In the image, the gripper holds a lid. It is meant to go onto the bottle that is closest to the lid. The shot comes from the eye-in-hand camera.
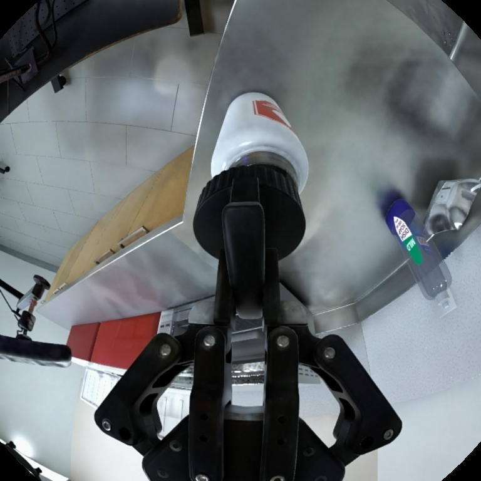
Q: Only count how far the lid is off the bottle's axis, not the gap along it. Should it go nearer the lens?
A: No
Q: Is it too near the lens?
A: Yes
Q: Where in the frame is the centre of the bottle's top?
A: x=262, y=194
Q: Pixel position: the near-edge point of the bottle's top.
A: x=261, y=161
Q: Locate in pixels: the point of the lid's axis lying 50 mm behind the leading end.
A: x=249, y=273
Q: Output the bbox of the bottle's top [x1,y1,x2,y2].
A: [226, 162, 299, 221]
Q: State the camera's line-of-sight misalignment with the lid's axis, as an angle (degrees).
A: 39 degrees
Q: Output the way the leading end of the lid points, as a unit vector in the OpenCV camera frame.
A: [0.03, -0.72, 0.69]
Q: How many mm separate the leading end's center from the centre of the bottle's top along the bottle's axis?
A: 26.6 mm
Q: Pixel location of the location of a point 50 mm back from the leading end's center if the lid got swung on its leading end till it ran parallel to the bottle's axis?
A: x=250, y=274
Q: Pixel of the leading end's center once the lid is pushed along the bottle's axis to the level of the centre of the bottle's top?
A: x=249, y=188
